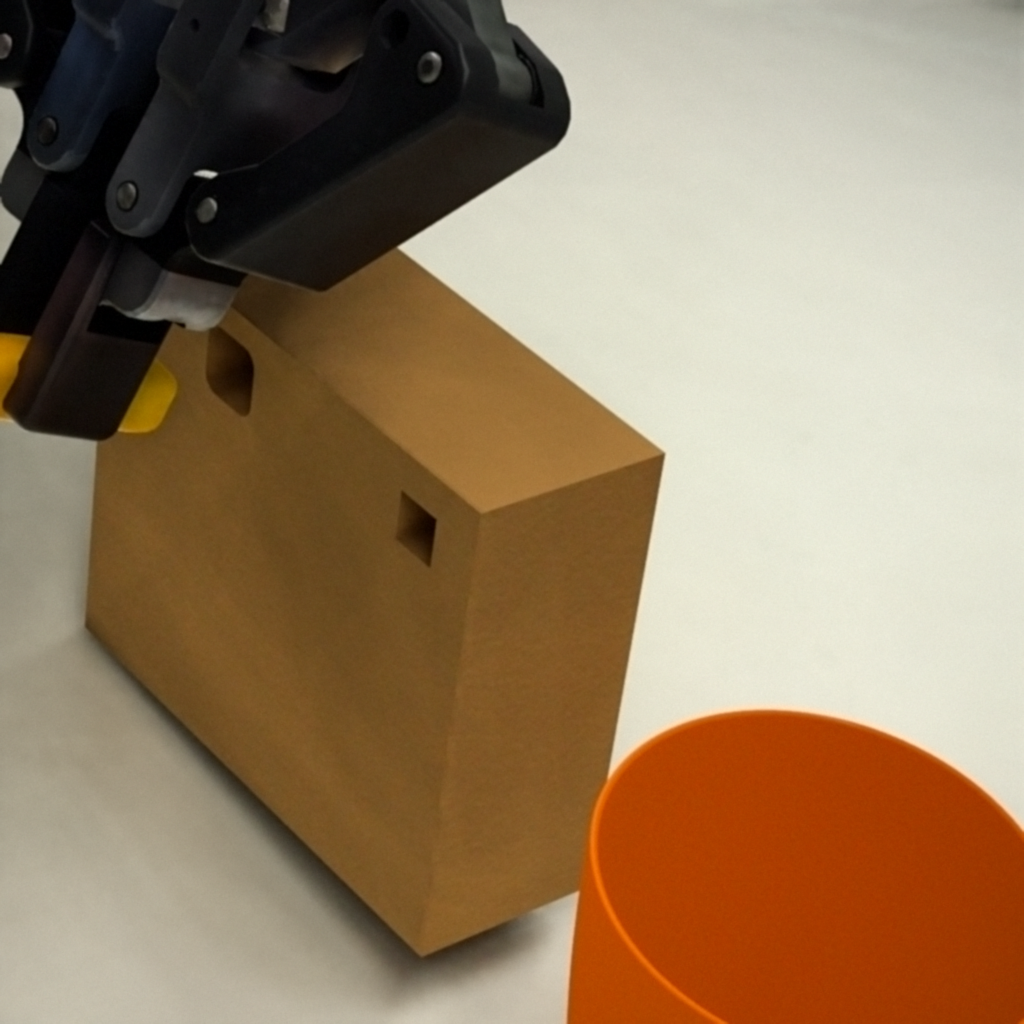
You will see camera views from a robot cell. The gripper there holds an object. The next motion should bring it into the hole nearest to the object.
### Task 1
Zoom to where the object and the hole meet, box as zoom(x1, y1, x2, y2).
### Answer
zoom(0, 150, 450, 600)
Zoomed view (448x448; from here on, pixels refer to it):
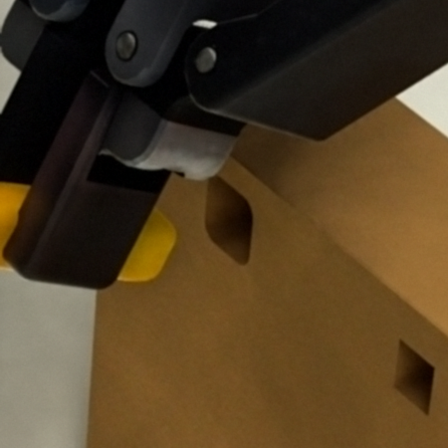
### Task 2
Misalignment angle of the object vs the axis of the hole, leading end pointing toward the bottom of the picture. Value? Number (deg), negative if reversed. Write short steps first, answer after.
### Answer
Leading end at (155, 241)
30 mm back along its center line: (22, 227)
If it were straight, that would be at (5, 283)
The difference has a component of 49.7 px toward the top of the picture
At about 5.97 px/mm, that's 49.7 / 5.97 = 8.3 mm
Its tail end leans asin(8.3 / 30) = 16° that way, so its leading end points toward the bottom of the picture
Final answer: 16
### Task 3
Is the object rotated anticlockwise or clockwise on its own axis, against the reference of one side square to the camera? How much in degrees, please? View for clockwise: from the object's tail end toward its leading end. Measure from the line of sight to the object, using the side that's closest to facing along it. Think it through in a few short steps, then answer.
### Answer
Across its leading end, its midline runs from (142, 267) to (168, 215)
Square to the camera, that would run from (152, 272) to (158, 210)
So it's rolled about 30° clockwise
Final answer: 30° clockwise
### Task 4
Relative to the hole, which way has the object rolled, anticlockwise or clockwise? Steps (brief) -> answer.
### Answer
Across its leading end, its midline runs from (142, 267) to (168, 215)
Matched to the hole, that would run from (143, 269) to (167, 213)
So it's rolled about 6° clockwise
Final answer: clockwise
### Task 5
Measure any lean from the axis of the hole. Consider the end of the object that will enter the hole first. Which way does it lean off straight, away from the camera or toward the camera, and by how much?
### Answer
Away from the camera, 15°
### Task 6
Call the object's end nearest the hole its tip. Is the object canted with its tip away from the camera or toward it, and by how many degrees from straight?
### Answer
Tip away from the camera, 15°
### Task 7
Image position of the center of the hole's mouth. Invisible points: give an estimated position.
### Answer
(228, 219)
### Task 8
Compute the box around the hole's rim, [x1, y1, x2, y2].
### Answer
[204, 174, 253, 265]
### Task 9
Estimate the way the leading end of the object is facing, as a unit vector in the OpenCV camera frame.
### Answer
[0.66, 0.05, 0.75]
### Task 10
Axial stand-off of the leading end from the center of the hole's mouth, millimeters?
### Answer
15.2 mm
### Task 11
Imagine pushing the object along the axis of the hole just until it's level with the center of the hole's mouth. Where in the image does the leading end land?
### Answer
(228, 221)
